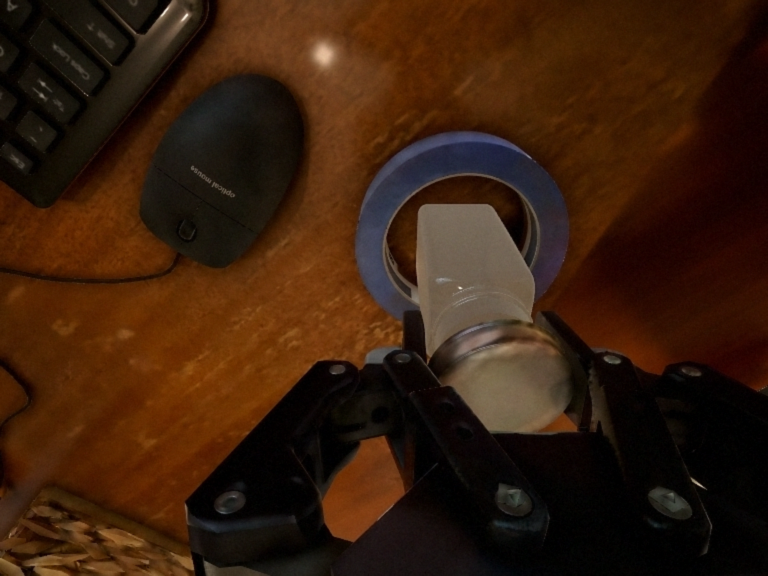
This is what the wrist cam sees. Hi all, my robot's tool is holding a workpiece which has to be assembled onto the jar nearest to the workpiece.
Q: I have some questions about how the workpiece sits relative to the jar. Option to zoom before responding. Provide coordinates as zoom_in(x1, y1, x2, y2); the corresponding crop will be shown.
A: zoom_in(400, 240, 610, 450)
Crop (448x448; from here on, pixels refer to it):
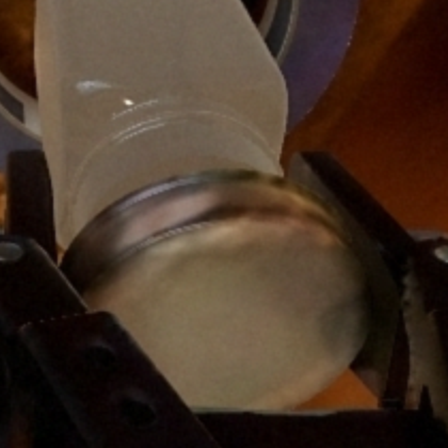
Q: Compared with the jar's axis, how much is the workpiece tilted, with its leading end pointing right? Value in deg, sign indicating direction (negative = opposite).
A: -1
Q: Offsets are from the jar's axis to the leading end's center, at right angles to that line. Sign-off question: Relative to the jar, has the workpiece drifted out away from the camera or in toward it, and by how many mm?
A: In toward the camera, 5 mm
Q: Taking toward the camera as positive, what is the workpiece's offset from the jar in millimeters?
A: 5 mm
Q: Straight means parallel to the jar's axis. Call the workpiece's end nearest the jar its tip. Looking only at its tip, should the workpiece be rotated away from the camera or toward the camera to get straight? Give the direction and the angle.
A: Away from the camera, 4°
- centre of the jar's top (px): (186, 244)
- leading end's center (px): (201, 283)
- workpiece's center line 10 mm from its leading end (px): (216, 333)
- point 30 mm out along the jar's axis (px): (226, 380)
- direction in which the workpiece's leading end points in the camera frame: [-0.01, -0.56, 0.83]
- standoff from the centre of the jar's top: 16 mm
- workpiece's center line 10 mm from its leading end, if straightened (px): (215, 330)
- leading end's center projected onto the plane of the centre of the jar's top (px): (182, 220)
